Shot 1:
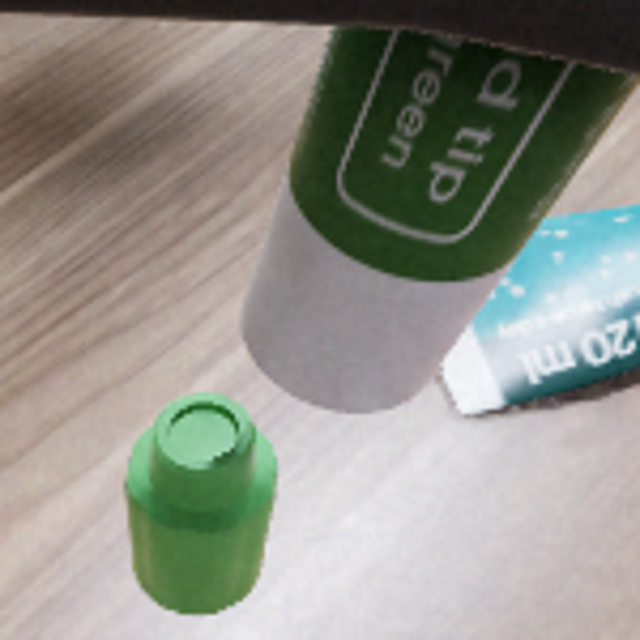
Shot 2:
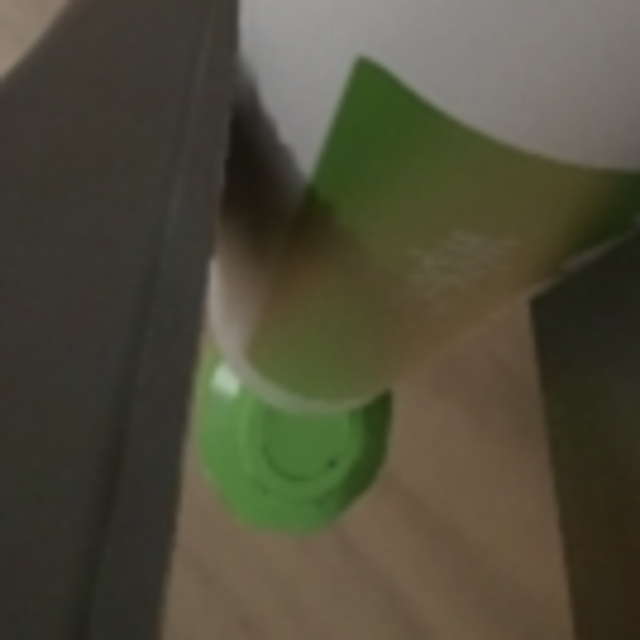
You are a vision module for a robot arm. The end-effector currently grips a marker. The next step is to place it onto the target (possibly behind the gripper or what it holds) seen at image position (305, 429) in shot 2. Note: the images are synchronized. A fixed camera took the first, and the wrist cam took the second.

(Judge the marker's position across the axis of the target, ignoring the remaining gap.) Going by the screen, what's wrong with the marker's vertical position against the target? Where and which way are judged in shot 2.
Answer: It's high
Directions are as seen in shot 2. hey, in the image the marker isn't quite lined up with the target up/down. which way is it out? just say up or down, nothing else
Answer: up
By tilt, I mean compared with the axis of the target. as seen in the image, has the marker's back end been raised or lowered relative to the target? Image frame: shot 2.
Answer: it's been raised.
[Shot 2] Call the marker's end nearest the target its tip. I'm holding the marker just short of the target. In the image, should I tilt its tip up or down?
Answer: Up
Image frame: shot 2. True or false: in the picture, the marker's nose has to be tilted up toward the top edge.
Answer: True
